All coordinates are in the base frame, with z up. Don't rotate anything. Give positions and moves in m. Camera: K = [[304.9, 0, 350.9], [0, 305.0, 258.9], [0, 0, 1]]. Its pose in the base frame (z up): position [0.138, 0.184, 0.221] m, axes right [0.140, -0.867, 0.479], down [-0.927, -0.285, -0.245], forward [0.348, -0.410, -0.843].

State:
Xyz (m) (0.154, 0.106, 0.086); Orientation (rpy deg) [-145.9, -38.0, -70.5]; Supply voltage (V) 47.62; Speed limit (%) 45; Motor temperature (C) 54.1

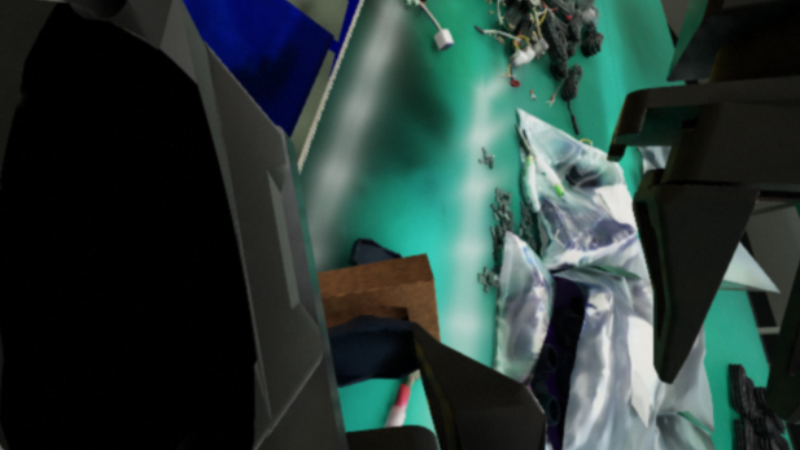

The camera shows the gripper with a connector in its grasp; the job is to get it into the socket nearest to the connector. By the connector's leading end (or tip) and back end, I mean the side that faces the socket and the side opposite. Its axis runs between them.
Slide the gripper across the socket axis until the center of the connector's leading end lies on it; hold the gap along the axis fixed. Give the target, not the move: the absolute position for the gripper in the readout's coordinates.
(0.151, 0.106, 0.082)
